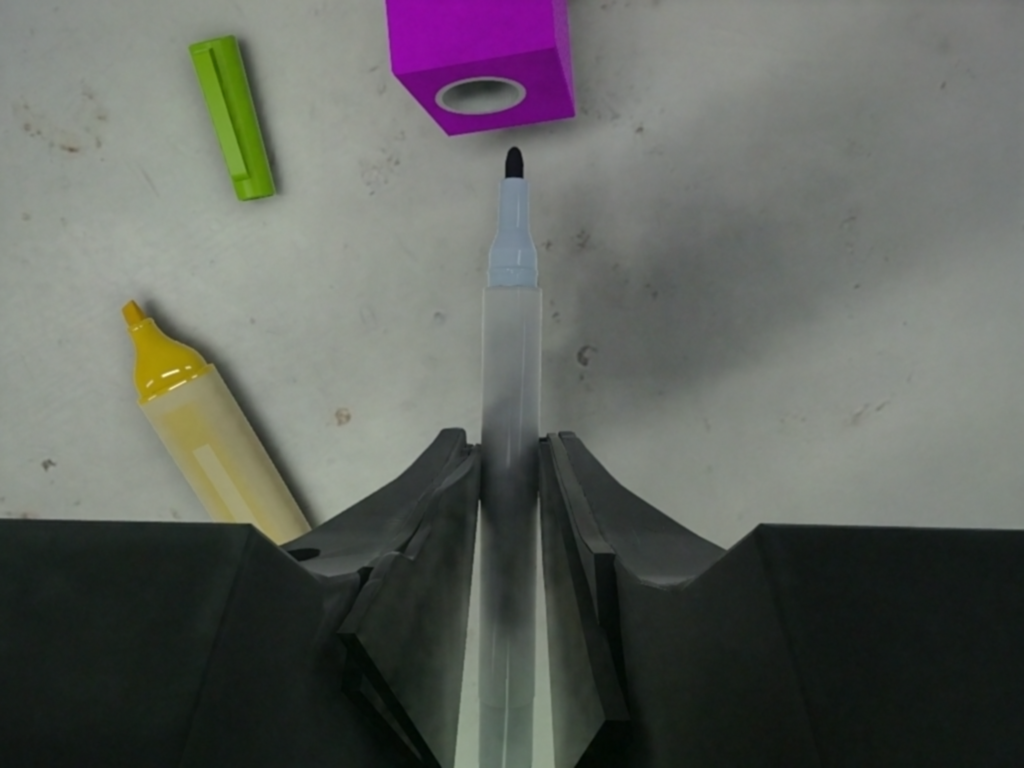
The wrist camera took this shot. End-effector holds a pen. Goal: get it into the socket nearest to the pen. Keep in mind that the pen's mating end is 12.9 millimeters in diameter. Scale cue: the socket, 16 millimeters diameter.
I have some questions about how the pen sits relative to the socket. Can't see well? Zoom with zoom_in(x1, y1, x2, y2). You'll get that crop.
zoom_in(270, 0, 670, 400)
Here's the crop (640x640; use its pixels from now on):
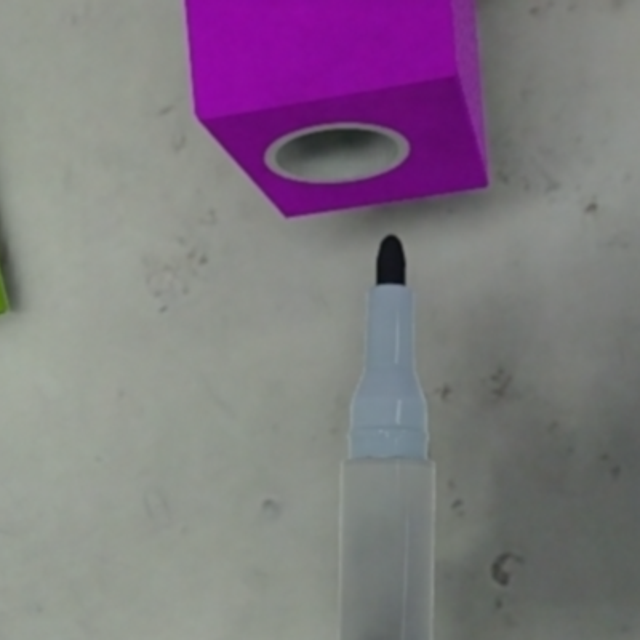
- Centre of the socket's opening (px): [337, 154]
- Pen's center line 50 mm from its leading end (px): [385, 599]
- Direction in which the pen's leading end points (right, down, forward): [0.02, -1.00, -0.03]
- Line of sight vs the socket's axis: 68°
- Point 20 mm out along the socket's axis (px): [350, 310]
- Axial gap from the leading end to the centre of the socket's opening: 8.2 mm
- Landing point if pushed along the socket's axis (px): [386, 174]
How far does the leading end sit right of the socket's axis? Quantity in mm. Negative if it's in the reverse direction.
6.3
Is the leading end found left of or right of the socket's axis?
Right
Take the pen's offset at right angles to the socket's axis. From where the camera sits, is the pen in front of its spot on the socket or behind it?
behind
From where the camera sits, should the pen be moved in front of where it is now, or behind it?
in front
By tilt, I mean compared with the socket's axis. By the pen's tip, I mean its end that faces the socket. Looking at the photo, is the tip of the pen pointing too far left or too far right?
It's pointing too far right.
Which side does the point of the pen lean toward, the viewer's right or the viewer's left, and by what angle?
The viewer's right, 6°
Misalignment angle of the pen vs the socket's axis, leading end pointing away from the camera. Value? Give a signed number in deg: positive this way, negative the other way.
0
